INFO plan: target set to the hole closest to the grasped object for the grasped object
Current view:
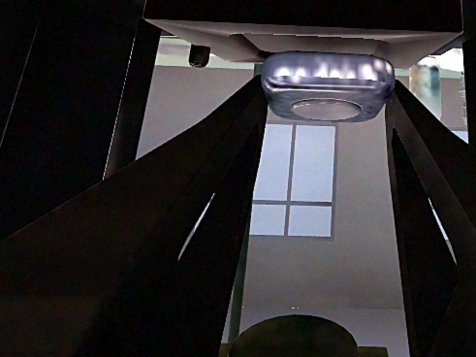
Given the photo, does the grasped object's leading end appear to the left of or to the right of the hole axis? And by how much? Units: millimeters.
5.4 mm right
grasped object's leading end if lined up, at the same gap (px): (311, 77)
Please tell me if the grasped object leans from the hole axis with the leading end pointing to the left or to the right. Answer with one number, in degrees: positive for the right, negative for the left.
0
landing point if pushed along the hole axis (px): (329, 51)
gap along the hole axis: 8.6 mm
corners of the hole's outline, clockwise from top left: (220, 32), (393, 39), (374, 64), (258, 59)
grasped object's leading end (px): (327, 77)
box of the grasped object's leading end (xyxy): [261, 46, 399, 98]
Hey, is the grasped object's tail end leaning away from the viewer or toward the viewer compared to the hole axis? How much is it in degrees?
14° toward
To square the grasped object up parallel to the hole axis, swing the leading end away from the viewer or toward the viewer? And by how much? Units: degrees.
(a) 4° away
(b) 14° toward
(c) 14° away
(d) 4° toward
b
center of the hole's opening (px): (313, 51)
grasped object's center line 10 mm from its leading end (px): (326, 107)
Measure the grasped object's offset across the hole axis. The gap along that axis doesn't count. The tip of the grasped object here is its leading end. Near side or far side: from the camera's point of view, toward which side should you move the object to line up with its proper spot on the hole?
Far side
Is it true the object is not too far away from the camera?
Yes
